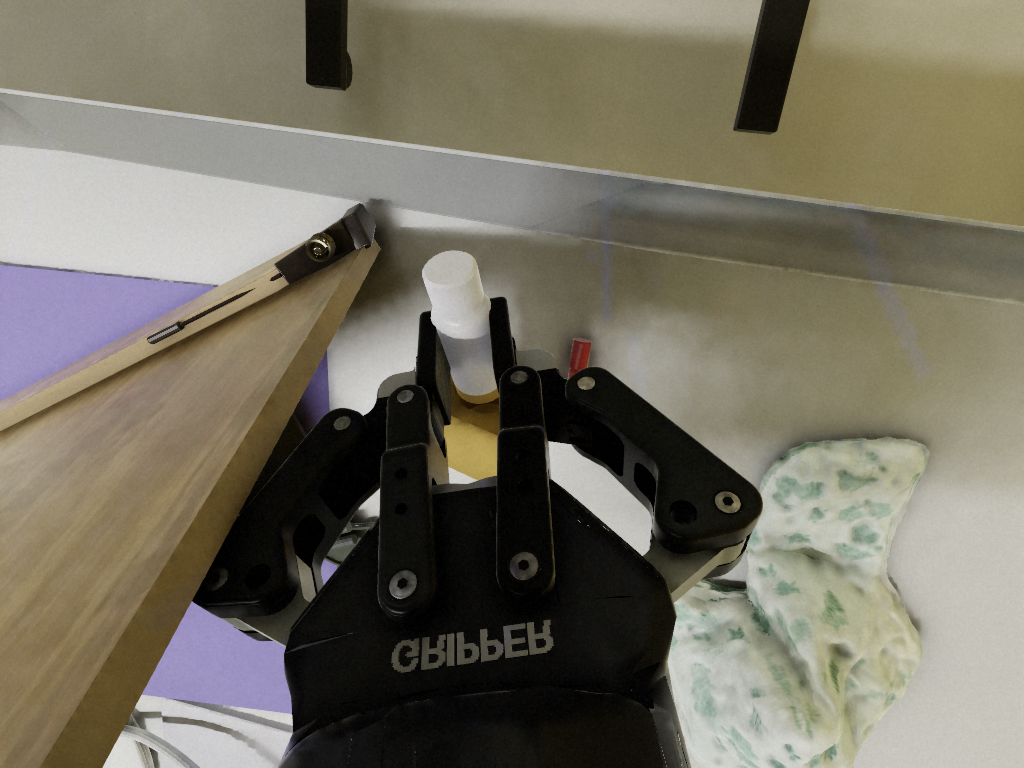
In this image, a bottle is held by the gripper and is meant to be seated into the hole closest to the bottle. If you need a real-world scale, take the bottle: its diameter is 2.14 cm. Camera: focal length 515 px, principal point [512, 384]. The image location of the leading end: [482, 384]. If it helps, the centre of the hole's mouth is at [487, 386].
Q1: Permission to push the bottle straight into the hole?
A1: No. Tilt the bottle's tail end 8 deg right and 2 deg away from the camera, pivoting on its leading end. Then slide it straight in.
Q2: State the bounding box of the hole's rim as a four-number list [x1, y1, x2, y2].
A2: [454, 361, 519, 413]
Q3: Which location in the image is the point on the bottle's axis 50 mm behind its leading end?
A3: [457, 297]
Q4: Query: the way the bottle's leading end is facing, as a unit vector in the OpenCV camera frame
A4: [0.12, 0.58, 0.80]
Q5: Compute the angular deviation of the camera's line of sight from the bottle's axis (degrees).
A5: 37 deg
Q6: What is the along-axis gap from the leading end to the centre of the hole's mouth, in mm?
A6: 2 mm
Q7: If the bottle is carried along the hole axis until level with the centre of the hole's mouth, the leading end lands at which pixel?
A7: [482, 387]
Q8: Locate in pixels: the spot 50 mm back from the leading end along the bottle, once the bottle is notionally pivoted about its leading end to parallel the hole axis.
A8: [477, 291]
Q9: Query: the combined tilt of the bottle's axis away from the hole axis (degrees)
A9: 8 deg
